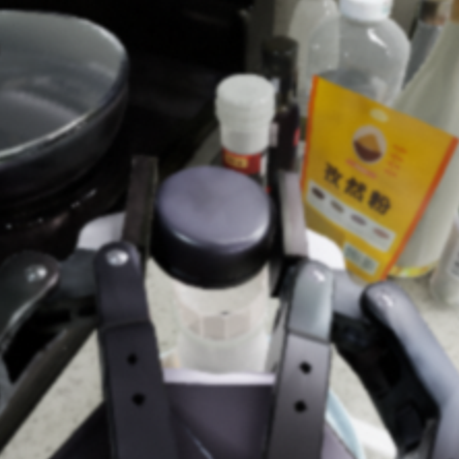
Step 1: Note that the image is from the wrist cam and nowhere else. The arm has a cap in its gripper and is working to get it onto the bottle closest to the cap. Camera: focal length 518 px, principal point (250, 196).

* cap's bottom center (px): (209, 241)
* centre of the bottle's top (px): (220, 277)
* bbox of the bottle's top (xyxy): [172, 241, 267, 317]
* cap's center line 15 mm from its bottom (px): (215, 208)
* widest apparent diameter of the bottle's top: 95 px
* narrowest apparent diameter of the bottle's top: 75 px
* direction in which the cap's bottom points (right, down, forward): [-0.18, 0.73, 0.65]
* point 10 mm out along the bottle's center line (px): (220, 259)
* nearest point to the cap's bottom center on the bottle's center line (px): (219, 233)
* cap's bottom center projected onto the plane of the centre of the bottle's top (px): (211, 285)
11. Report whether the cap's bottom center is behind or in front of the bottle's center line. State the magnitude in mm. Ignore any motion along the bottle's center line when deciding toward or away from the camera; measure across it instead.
in front, 3.5 mm
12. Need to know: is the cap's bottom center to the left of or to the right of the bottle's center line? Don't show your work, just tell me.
left
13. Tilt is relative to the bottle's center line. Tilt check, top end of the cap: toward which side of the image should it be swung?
Left
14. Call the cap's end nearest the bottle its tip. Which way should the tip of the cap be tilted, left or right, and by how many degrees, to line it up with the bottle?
Right, 9 degrees
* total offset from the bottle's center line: 5.0 mm
